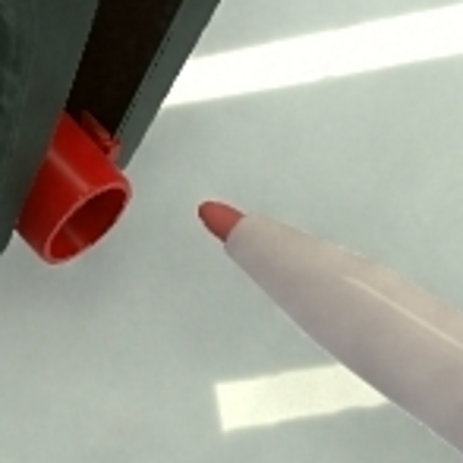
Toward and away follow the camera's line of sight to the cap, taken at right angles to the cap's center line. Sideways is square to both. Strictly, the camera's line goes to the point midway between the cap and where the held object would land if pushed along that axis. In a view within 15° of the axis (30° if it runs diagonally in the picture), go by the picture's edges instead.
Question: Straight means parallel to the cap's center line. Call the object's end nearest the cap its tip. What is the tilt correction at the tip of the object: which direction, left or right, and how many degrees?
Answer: Right, 10°

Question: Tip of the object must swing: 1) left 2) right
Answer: 2

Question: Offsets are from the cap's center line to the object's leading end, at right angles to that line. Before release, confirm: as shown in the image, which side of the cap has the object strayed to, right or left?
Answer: Right

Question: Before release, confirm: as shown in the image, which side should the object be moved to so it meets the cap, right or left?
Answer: Left

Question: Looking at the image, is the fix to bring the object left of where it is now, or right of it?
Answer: The fix is to bring it left.

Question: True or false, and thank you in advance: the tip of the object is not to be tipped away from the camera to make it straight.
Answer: True

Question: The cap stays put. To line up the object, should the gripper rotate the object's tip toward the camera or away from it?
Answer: Rotate the tip 3° toward the camera.

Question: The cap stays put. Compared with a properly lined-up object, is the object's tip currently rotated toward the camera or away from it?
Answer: The tip is rotated 3° away from the camera.
